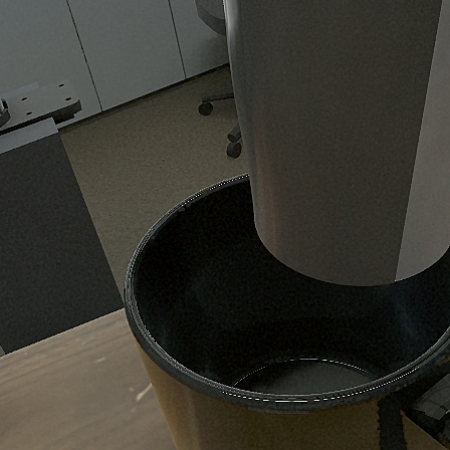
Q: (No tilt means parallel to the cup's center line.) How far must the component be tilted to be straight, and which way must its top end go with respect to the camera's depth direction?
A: 5 degrees, top end away from the camera
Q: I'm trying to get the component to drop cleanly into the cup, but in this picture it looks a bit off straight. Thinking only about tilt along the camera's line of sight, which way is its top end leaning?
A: Toward the camera
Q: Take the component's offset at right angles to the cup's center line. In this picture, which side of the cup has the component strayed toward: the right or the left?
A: It has strayed toward the right.
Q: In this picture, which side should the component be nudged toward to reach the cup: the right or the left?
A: It should be nudged toward the left.
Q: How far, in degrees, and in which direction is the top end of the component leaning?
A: 5° to the right
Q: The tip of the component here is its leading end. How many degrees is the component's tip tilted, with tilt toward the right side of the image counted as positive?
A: -5°
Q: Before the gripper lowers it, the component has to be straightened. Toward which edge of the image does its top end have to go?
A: Left
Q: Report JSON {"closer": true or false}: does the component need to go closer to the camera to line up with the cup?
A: {"closer": false}
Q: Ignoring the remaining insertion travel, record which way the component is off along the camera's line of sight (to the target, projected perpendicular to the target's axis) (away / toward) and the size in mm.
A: Toward, 0.8 mm
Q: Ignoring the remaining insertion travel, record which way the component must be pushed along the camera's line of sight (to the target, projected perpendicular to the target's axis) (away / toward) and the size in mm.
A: Away, 0.8 mm
